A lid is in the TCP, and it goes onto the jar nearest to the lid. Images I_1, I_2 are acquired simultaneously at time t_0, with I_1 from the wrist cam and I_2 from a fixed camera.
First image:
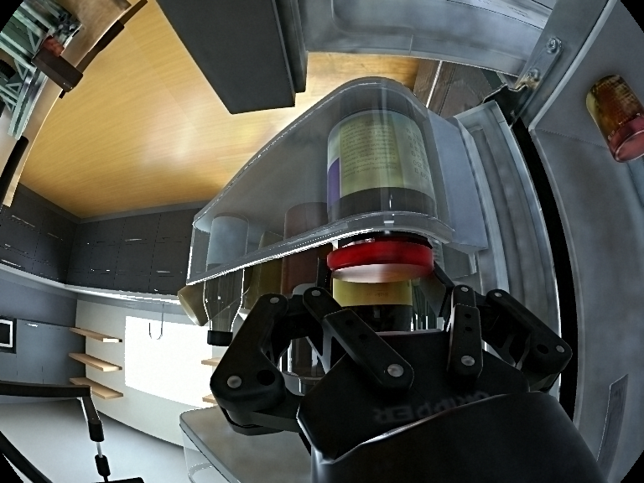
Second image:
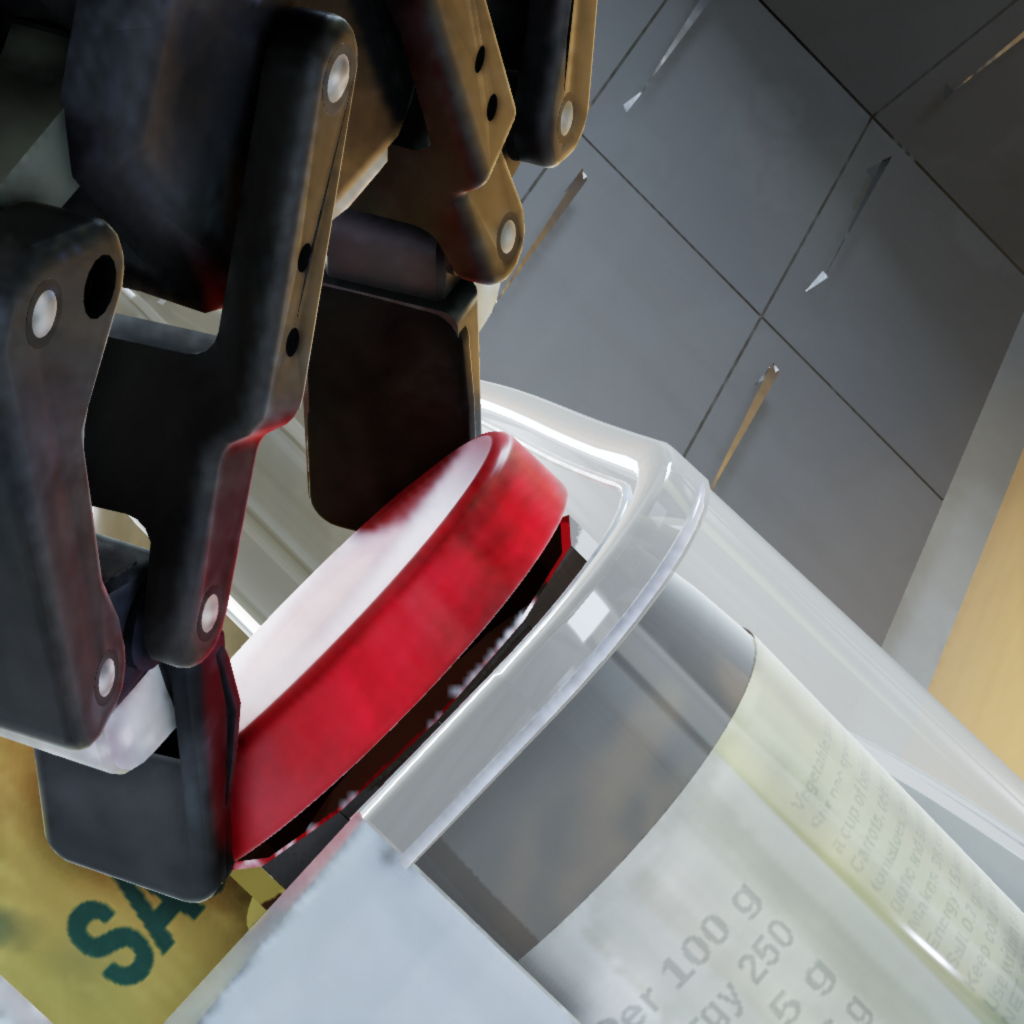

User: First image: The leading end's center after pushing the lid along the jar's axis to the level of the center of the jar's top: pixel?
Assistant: (379,254)
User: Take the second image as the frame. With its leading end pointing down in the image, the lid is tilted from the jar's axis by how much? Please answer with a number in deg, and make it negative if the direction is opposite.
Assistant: 1
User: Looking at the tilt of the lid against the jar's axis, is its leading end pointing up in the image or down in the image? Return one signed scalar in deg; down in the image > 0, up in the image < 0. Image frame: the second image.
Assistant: 1
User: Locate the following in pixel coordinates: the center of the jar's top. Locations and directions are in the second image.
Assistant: (396,689)
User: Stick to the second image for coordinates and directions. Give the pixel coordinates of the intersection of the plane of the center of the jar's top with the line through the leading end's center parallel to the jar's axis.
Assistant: (386,690)
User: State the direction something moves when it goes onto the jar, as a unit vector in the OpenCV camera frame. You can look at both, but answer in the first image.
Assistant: [0.00, -0.95, 0.31]
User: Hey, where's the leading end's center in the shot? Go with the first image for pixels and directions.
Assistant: (380,257)
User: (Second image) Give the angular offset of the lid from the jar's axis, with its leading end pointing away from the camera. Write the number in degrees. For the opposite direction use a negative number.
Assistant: -1
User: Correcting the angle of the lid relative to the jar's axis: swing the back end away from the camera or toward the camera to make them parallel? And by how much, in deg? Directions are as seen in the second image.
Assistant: Toward, 1°
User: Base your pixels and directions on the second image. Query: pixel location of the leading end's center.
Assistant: (376,681)
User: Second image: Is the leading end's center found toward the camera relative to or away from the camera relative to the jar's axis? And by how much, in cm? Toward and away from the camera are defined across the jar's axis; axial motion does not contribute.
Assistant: Away, 0.4 cm
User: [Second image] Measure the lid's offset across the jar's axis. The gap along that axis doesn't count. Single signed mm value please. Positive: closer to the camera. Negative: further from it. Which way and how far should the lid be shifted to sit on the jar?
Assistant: 4
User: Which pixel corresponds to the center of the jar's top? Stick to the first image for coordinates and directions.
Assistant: (384,252)
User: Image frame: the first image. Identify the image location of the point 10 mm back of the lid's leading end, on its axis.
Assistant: (380,273)
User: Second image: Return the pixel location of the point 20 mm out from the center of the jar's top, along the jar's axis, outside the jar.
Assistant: (273,572)
